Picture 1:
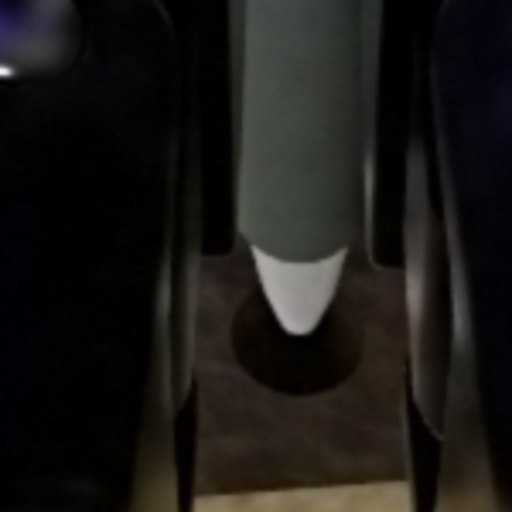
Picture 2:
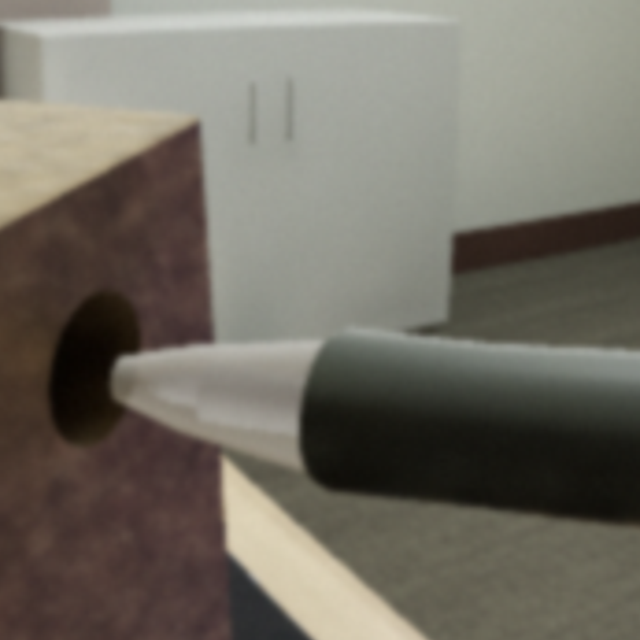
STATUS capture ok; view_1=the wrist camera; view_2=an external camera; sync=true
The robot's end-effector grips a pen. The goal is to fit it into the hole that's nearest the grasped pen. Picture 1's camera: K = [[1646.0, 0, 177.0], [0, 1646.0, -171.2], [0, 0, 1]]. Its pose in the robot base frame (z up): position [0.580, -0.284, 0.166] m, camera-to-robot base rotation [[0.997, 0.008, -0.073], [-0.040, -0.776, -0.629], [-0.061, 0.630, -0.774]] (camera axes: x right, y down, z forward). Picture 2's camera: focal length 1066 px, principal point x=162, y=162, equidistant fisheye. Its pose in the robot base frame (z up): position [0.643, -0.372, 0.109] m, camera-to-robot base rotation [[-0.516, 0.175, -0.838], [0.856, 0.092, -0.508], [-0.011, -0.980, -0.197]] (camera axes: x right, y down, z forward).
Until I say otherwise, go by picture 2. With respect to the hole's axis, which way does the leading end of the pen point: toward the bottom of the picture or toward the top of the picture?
Down

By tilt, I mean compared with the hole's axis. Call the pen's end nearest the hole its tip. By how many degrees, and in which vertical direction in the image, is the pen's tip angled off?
4° down

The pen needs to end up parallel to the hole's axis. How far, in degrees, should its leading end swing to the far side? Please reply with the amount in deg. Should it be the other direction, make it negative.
-2
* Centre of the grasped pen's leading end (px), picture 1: x=299, y=316
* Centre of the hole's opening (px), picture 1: x=298, y=334
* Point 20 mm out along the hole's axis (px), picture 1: x=299, y=197
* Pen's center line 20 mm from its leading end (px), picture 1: x=299, y=190
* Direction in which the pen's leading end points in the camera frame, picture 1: [0.05, 0.73, 0.68]
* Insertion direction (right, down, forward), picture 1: [0.04, 0.78, 0.63]
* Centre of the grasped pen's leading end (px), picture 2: x=123, y=379
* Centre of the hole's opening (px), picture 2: x=97, y=369
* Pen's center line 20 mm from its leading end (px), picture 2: x=369, y=412
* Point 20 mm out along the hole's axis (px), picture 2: x=337, y=421
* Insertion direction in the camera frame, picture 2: [-0.86, -0.09, 0.51]
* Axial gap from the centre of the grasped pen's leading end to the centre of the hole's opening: 2 mm
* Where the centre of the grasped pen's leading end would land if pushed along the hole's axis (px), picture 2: x=97, y=373
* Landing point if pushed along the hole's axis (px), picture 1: x=298, y=331

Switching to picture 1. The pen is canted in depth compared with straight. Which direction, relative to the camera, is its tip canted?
Away from the camera
